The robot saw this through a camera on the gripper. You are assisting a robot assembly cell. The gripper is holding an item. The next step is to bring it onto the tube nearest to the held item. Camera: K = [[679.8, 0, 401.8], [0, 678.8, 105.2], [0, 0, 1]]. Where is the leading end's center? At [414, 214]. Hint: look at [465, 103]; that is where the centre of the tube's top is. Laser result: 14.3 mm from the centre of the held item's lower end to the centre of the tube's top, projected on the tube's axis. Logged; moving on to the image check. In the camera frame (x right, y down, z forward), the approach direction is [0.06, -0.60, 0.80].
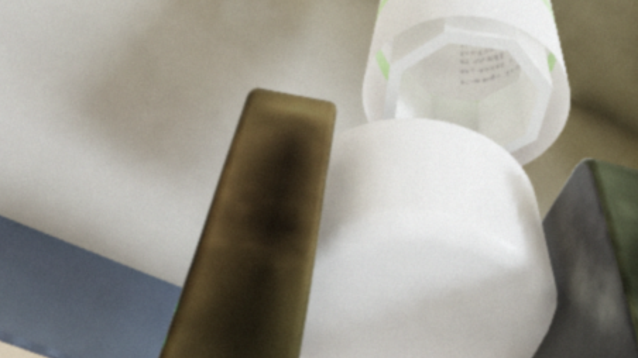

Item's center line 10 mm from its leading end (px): [414, 291]
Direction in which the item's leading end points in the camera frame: [0.01, -0.55, 0.84]
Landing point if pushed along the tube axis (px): [419, 126]
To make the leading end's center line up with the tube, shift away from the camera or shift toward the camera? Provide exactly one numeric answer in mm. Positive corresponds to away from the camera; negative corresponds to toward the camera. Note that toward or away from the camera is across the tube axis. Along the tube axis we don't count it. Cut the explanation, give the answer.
-3.4
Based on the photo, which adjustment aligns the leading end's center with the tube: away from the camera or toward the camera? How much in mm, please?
3.4 mm toward
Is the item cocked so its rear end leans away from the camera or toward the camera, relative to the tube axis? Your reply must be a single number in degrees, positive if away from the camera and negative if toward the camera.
-4
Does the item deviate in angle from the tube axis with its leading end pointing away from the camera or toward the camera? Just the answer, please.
Away
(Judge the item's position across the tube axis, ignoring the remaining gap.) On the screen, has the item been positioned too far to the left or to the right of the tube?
It has been positioned too far to the left.
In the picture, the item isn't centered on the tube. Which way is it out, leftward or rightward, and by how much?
Leftward, 5.3 mm
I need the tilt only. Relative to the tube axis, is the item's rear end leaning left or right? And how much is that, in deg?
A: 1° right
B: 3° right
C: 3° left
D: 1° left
B
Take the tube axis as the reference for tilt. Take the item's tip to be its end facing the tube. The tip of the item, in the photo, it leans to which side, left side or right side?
left
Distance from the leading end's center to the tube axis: 6.3 mm
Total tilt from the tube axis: 5°
